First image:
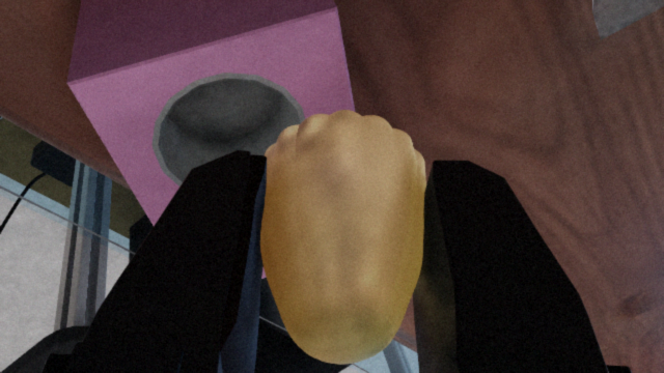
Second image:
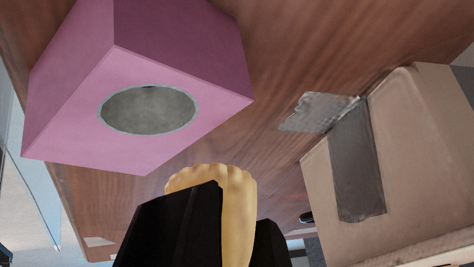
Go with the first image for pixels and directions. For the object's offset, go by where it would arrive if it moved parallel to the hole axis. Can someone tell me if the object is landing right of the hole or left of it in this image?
It's landing right of it.

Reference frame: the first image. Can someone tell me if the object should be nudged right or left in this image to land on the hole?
It should be nudged left.

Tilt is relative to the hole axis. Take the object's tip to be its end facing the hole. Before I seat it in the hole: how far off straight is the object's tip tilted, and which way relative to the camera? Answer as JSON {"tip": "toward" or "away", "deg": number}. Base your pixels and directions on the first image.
{"tip": "away", "deg": 6}

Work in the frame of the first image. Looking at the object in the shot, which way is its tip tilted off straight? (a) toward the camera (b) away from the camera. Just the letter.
b

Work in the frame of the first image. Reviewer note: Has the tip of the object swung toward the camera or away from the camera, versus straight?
The tip has swung 6° away from the camera.

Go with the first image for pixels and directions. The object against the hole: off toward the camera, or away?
toward the camera

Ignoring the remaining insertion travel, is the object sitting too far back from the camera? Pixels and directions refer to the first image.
No.

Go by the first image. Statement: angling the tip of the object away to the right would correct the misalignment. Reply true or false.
false
